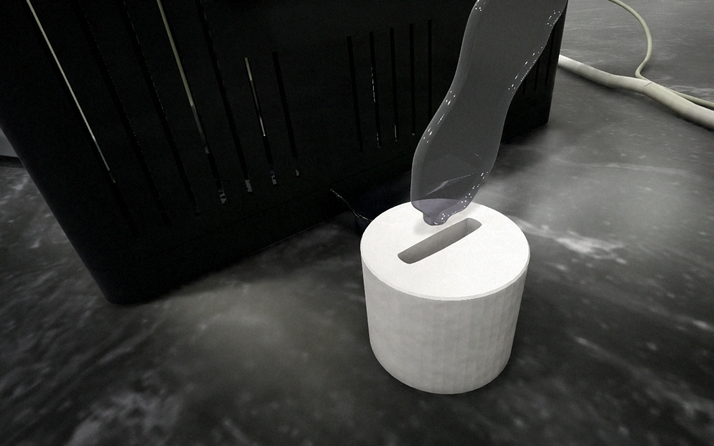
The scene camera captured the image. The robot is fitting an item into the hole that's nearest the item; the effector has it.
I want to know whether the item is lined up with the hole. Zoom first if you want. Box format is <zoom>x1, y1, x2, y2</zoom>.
<zoom>180, 0, 590, 410</zoom>
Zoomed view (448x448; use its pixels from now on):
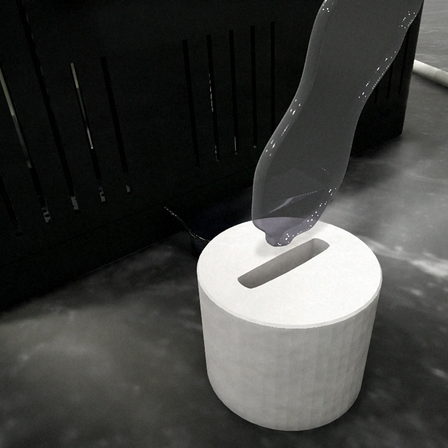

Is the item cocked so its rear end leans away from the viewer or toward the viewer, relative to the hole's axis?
Away

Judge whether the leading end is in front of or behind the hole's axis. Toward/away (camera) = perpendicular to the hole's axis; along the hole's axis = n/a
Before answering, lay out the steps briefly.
Leading end at (275, 245), hole at (286, 262)
Gap along the axis ≈ 2.1 mm
Pushed straight in, it lands at (275, 252)
Its miss has a component of 9.0 px away from the viewer
Scale that way ≈ 2.49 px/mm
Offset = 9.0 / 2.49 = 3.6 mm
So: Behind

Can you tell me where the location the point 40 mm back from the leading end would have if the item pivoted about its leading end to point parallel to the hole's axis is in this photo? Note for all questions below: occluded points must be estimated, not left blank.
(279, 68)

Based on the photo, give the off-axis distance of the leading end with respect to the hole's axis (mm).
4.4 mm
